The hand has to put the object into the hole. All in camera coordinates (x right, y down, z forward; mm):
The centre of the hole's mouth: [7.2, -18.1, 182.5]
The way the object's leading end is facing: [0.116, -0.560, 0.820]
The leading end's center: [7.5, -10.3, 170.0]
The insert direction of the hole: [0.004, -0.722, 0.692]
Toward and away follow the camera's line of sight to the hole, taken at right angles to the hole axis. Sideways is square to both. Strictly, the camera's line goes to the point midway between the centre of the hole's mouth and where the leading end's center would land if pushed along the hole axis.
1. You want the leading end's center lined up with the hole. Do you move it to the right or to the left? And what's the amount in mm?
left, 1 mm
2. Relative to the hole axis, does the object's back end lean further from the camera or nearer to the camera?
nearer
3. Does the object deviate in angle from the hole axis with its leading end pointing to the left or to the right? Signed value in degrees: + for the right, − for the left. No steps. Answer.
6
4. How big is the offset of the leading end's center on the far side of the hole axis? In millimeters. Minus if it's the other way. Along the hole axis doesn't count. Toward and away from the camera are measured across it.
-4
